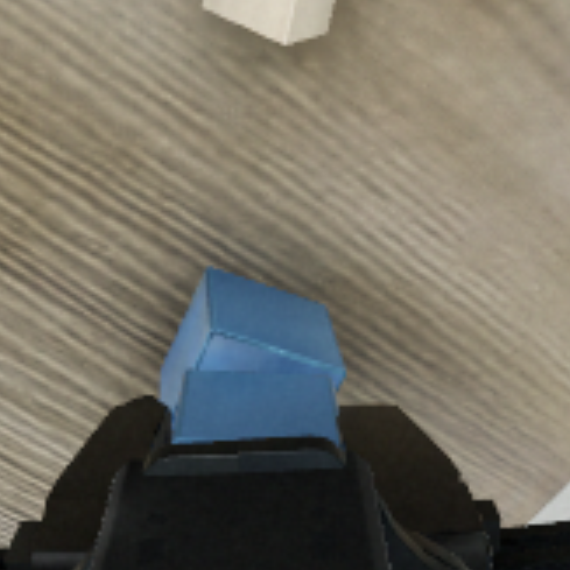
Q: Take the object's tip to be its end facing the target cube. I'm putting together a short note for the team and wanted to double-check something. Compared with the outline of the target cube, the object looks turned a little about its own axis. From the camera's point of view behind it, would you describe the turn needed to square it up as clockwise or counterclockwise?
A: Clockwise
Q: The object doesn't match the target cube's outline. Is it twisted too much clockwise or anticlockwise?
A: anticlockwise
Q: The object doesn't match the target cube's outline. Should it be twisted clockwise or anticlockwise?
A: clockwise
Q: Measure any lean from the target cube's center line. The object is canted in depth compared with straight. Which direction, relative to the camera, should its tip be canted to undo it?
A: Toward the camera
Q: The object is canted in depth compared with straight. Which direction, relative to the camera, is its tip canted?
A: Away from the camera
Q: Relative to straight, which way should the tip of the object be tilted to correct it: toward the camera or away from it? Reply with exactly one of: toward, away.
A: toward
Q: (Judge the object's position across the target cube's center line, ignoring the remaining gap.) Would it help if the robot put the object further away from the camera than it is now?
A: No
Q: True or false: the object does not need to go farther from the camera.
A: True
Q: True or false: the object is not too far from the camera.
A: False
